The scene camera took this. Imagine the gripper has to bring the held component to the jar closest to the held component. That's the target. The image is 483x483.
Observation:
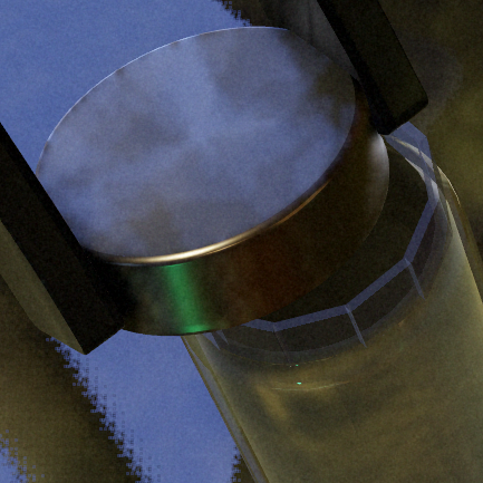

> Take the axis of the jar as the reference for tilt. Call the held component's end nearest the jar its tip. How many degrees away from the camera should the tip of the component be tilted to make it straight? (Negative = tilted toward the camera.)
13°
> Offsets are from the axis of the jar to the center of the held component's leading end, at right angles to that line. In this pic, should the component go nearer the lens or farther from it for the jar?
Farther
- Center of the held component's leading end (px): (222, 211)
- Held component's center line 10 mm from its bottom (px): (199, 154)
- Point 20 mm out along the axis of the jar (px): (254, 116)
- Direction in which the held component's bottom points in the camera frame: [0.34, 0.68, 0.65]
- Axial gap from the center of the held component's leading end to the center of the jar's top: 7.1 mm
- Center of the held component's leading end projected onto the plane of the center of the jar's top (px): (236, 240)
